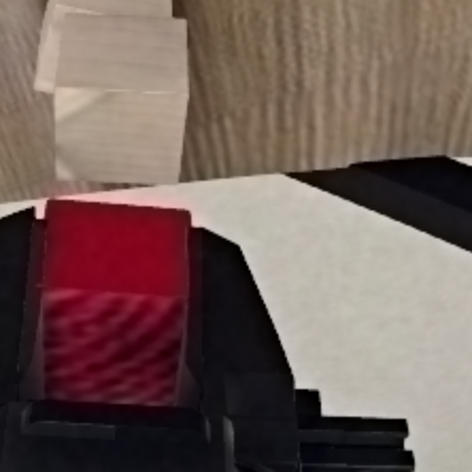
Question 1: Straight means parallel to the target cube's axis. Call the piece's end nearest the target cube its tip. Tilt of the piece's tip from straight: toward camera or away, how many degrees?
Away, 18°
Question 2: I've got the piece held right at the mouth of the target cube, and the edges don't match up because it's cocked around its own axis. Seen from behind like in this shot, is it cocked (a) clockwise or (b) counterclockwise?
a
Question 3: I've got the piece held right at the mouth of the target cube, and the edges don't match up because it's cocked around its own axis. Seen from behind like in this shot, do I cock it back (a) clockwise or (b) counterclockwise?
b
